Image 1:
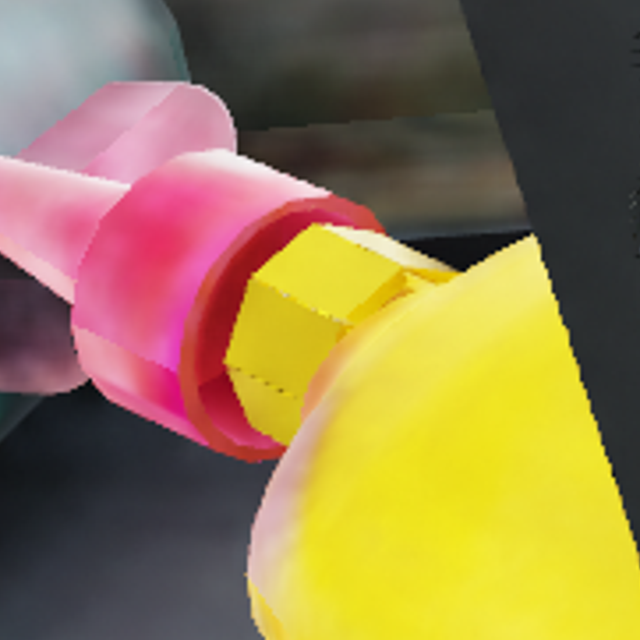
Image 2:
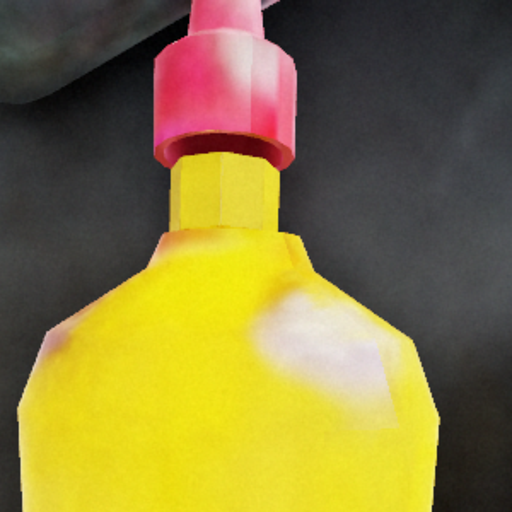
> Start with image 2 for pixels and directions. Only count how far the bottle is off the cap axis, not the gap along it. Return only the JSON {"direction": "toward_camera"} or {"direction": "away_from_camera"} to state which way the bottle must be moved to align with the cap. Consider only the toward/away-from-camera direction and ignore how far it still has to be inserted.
{"direction": "away_from_camera"}
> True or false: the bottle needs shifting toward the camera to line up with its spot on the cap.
False
